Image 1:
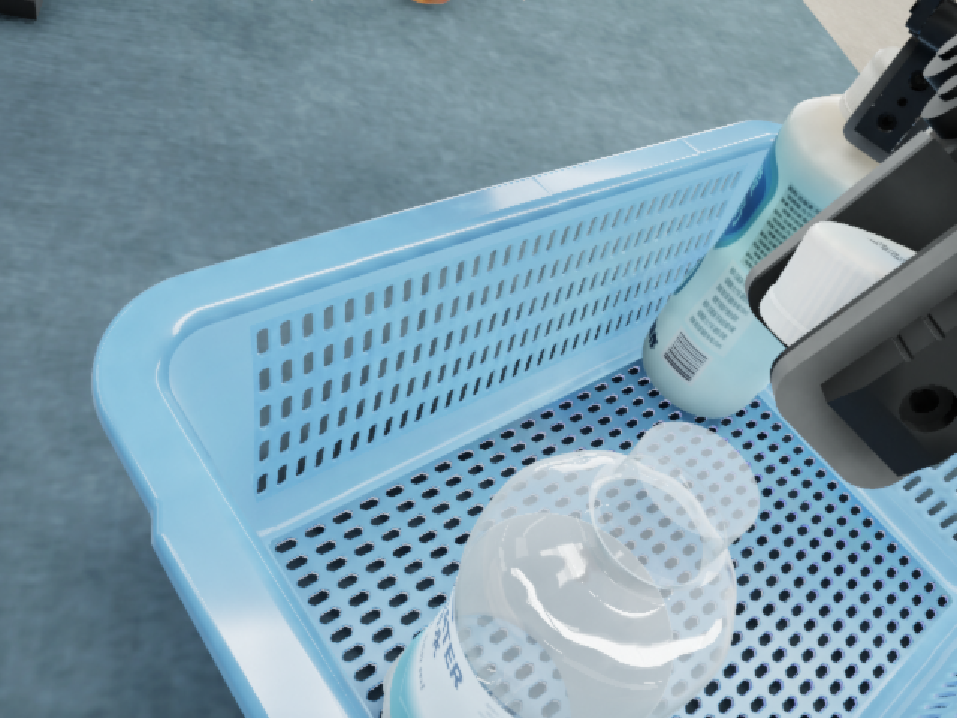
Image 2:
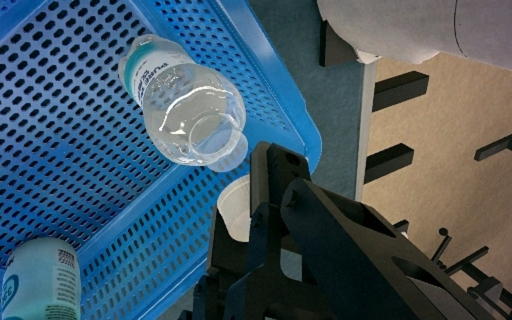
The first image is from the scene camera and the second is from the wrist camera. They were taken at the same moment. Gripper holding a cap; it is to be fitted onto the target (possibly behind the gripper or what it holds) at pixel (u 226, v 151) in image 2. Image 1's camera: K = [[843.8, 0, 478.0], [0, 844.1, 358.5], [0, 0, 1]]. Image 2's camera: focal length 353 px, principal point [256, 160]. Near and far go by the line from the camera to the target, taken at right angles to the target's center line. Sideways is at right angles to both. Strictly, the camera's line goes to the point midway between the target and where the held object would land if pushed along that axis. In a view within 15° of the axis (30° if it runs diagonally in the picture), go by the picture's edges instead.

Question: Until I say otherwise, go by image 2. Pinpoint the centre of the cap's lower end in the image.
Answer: [251, 194]
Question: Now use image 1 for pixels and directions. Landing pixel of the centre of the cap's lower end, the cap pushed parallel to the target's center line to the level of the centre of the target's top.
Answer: [722, 481]
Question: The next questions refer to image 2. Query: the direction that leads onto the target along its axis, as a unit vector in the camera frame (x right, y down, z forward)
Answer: [-0.46, -0.47, 0.76]
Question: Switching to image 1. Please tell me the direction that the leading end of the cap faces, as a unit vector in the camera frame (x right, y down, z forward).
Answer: [-0.34, 0.82, 0.46]
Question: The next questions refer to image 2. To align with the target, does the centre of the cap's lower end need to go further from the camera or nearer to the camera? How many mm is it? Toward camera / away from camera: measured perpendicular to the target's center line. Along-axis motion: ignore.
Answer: further, 2.9 mm
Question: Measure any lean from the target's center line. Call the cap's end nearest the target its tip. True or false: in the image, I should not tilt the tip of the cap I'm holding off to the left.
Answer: False
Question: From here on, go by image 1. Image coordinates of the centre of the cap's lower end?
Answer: [851, 351]
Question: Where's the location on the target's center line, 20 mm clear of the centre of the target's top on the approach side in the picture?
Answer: [757, 415]
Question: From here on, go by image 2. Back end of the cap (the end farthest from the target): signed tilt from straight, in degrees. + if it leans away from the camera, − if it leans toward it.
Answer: 13°
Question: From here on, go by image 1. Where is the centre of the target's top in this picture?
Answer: [698, 477]
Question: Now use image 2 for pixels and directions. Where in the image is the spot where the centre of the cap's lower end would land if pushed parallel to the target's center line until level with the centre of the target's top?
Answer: [217, 153]
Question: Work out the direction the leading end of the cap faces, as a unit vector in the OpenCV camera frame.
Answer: [-0.35, -0.73, 0.58]
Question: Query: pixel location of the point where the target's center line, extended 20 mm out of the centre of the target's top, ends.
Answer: [243, 170]
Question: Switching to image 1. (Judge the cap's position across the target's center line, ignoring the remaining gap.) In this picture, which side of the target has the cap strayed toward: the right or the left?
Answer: It has strayed toward the right.
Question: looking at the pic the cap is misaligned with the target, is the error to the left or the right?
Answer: to the right
